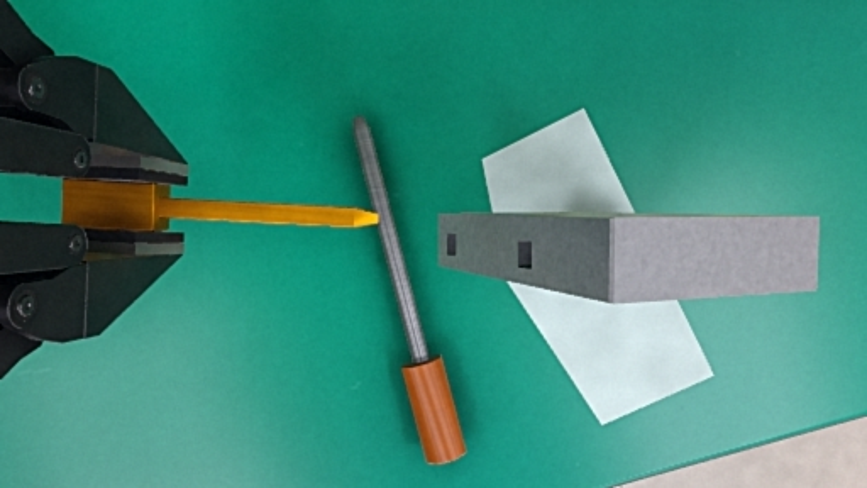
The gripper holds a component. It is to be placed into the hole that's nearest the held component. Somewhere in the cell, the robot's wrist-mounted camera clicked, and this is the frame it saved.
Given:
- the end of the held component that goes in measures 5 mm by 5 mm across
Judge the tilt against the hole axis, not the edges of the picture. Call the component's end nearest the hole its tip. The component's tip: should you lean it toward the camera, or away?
away

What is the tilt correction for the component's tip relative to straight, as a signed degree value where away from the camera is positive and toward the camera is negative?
+19°

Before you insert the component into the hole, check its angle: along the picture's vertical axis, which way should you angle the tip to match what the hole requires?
Up

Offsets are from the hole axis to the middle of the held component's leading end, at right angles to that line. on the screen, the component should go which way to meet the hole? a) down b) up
a

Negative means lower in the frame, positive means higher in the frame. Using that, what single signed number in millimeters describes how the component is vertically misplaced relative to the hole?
+7.0 mm

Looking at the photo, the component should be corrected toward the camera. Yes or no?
Yes

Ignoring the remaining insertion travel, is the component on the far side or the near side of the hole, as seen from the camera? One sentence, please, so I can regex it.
It is on the far side.
